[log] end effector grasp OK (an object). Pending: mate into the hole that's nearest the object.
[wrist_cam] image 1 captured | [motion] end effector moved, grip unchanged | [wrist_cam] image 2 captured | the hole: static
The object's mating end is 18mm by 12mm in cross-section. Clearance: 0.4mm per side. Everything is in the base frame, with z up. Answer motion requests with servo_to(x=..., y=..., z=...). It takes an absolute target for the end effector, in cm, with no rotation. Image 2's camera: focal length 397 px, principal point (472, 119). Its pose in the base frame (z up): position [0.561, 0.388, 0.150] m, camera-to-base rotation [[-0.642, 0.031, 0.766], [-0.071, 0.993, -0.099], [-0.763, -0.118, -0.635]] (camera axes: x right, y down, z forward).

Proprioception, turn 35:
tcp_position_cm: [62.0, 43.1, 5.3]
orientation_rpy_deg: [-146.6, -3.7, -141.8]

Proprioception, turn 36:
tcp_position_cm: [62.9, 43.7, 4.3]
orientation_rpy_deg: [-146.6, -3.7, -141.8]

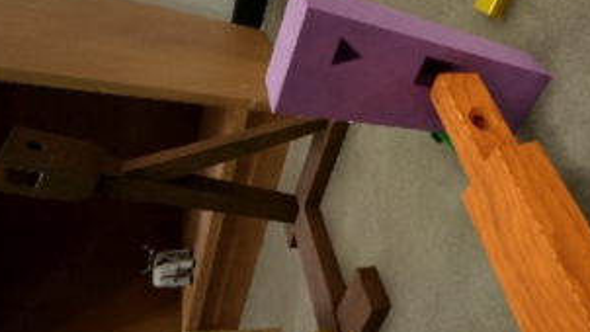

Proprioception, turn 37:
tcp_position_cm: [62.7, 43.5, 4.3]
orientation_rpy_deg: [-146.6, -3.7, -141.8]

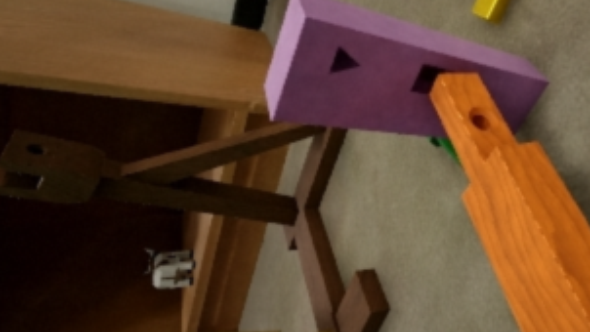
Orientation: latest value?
[-146.6, -3.7, -141.8]
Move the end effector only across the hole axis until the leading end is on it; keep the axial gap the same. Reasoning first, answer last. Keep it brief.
Now at [62.7, 43.5, 4.3]
Move by [0.2, 0.2, 0.5]
x: 62.7 + 0.2 = 62.9
y: 43.5 + 0.2 = 43.7
z: 4.3 + 0.5 = 4.8
Answer: servo_to(x=62.9, y=43.7, z=4.8)
